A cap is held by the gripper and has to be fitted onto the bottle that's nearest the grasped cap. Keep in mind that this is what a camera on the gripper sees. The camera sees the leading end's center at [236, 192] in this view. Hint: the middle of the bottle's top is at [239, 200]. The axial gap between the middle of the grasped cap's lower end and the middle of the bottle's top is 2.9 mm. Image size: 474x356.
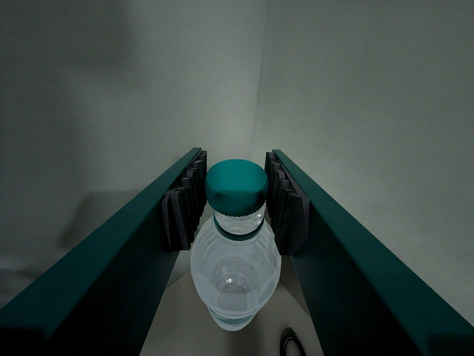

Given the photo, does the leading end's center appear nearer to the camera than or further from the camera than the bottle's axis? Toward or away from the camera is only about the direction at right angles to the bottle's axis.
Further
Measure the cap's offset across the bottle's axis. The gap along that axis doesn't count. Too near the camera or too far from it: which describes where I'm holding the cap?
Too far from it.
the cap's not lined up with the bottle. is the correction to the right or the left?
to the right
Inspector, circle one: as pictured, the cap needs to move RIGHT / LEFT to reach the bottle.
Right
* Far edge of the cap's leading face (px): [237, 174]
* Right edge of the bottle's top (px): [266, 201]
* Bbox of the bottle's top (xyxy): [213, 182, 266, 223]
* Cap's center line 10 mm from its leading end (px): [236, 177]
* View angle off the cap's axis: 45.8°
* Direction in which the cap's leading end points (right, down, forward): [-0.02, 0.78, 0.62]
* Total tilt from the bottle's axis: 2.8°
